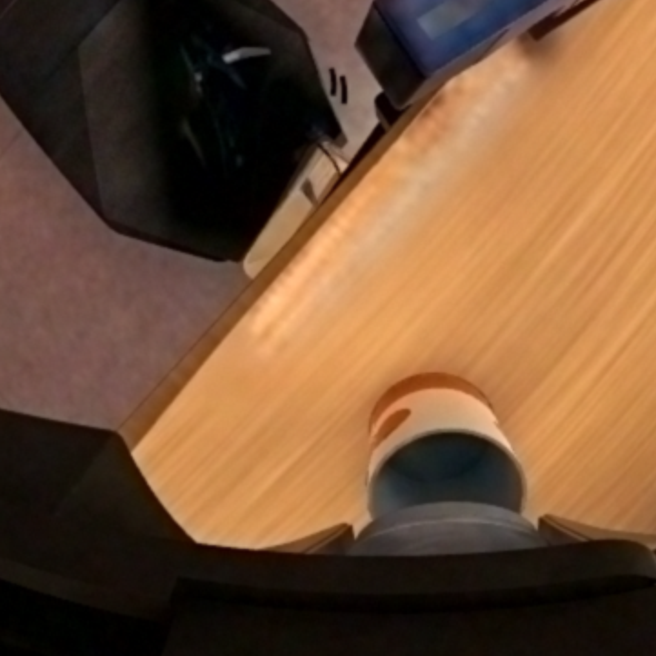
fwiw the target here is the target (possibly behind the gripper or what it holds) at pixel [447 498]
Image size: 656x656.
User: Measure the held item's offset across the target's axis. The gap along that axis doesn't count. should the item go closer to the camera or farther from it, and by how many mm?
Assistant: farther from the camera, 4.6 mm
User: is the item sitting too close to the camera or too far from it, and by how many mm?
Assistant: too close to the camera, 4.6 mm
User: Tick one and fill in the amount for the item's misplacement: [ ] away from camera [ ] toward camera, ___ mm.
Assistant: Toward camera, 4.6 mm
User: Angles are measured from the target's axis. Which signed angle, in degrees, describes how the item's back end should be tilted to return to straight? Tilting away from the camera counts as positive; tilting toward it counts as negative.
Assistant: -26°
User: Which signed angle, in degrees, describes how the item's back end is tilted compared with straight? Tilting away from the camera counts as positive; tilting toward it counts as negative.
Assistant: +26°
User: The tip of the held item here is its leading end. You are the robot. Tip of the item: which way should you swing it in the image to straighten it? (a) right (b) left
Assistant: b
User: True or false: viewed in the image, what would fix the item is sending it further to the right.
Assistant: True
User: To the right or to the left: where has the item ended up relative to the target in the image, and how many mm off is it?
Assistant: To the left, 2.9 mm
